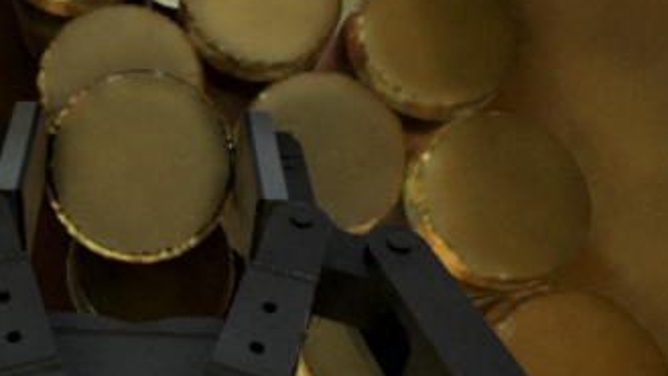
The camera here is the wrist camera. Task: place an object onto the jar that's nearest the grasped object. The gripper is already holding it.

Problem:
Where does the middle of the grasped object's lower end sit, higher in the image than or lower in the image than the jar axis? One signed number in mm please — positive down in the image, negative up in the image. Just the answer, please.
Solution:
-22
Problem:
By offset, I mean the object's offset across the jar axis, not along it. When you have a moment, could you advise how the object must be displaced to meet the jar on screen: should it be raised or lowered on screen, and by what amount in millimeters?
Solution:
Lowered, 22 mm
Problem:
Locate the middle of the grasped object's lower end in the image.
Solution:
(140, 166)
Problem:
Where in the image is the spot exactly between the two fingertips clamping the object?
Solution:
(141, 145)
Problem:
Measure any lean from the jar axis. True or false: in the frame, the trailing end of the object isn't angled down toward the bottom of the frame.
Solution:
False
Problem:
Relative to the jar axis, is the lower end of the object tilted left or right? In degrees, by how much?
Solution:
Right, 1°
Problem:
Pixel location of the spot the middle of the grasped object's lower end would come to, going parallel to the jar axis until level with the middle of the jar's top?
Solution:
(139, 178)
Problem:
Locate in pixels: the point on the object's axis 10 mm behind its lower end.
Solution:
(140, 162)
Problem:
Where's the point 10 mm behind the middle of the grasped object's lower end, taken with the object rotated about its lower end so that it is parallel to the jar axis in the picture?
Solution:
(140, 156)
